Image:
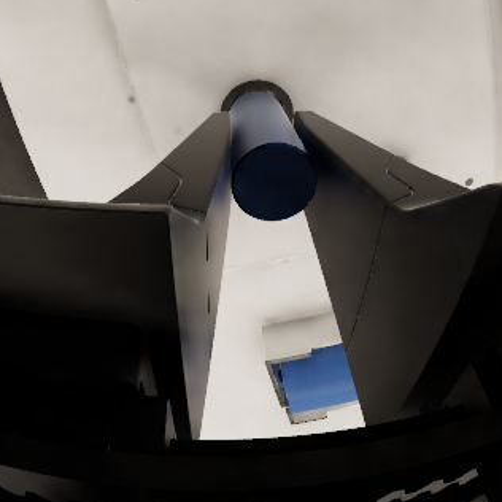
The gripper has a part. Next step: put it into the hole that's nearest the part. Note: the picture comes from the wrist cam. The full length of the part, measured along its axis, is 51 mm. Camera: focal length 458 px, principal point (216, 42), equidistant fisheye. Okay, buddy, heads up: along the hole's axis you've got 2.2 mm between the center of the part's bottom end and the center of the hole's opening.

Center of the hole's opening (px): (256, 115)
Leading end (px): (256, 118)
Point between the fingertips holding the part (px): (256, 132)
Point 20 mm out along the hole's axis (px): (261, 144)
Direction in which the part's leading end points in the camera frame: [0.01, -0.09, 1.00]
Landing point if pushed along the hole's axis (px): (255, 115)

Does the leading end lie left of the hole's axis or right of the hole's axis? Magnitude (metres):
0.0003 m left

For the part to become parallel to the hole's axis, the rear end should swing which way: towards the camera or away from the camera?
Away

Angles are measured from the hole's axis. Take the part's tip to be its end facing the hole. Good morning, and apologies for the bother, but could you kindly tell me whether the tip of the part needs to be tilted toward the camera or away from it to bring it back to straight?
Toward

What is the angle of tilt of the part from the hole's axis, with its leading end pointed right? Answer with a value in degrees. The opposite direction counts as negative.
-2

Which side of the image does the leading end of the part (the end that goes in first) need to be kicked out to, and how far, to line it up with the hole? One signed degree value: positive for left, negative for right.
-2°
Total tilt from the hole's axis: 8°
